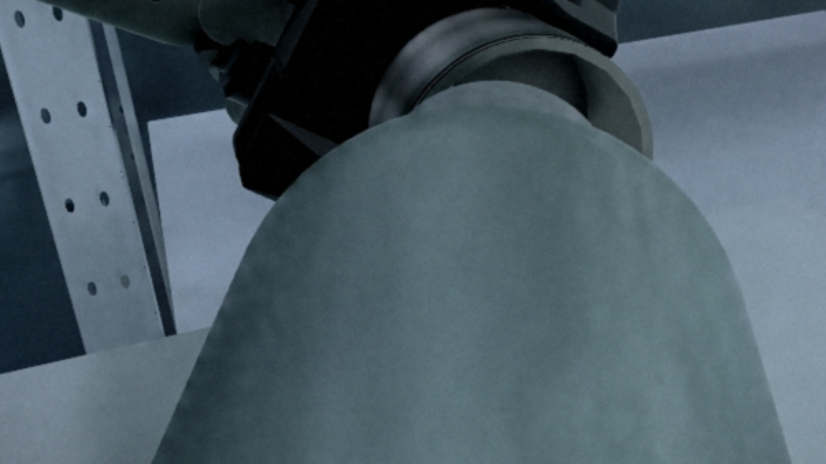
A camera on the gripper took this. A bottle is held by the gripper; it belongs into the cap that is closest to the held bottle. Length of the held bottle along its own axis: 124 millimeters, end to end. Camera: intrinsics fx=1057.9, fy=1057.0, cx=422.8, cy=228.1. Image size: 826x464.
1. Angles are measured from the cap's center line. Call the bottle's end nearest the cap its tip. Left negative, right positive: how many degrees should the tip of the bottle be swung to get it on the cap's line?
-18.8°

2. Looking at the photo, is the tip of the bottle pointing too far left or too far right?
It's pointing too far right.

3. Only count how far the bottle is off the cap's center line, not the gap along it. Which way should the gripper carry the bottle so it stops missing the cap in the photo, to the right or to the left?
It should carry it to the right.

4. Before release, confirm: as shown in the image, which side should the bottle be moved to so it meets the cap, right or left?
Right

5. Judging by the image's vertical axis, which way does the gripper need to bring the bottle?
Down

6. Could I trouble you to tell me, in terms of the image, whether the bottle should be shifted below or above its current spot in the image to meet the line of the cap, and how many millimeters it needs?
Below, 0.9 mm

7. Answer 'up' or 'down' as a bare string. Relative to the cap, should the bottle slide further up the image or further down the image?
down

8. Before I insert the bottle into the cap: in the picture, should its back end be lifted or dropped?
Lifted

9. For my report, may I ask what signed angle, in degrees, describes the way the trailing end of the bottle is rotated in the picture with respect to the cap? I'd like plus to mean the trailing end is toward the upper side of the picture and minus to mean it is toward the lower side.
-7.2°
